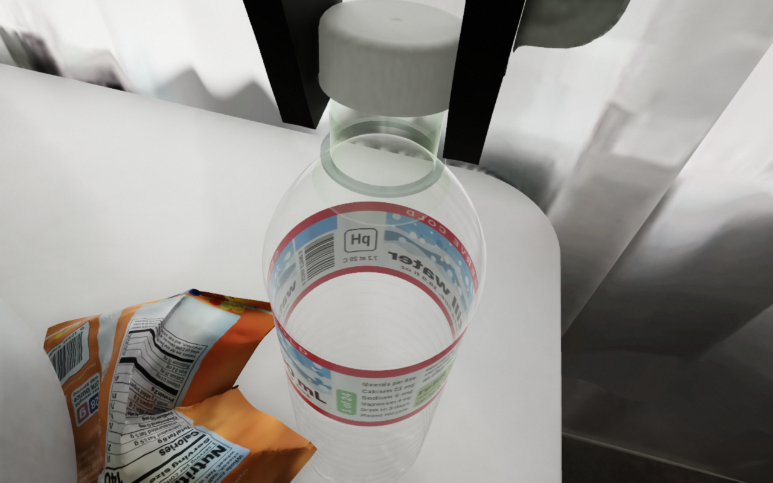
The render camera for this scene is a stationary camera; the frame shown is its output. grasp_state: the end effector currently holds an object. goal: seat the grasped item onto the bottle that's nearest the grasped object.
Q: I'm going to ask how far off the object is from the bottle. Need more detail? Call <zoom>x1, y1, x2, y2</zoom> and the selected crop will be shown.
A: <zoom>260, 0, 600, 340</zoom>
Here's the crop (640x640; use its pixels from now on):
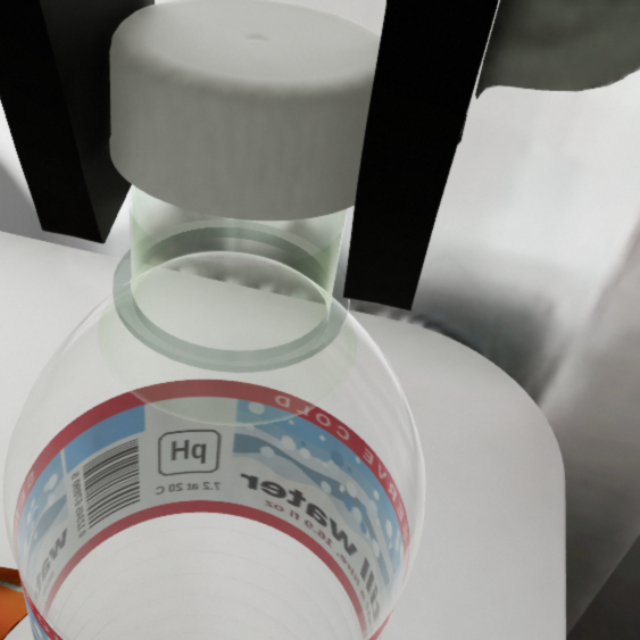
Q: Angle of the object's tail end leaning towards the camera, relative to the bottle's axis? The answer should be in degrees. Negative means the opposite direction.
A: -4.6
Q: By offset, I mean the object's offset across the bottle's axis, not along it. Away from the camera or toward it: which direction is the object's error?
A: Toward the camera.
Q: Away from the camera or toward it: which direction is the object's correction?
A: Away from the camera.
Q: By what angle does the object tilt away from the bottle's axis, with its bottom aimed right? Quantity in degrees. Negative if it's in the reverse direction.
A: 0.0
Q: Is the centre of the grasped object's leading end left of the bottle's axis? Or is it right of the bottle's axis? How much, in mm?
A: 0 mm
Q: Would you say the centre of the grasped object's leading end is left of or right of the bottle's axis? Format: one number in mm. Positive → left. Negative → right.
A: 0
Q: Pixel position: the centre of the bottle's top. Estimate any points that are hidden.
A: x=232, y=283
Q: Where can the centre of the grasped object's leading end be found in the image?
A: x=247, y=154
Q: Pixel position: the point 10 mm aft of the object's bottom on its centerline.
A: x=256, y=50
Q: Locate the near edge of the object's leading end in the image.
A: x=241, y=219
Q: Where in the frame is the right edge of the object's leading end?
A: x=381, y=167
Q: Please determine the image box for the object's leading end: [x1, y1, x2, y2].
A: [109, 101, 382, 221]
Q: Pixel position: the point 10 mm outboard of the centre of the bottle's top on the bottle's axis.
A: x=238, y=209
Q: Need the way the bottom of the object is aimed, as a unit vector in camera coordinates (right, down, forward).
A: [-0.08, 0.72, 0.68]
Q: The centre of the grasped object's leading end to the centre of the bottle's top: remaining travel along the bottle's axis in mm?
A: 18 mm
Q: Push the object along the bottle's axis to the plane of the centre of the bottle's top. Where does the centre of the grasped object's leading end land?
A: x=234, y=296
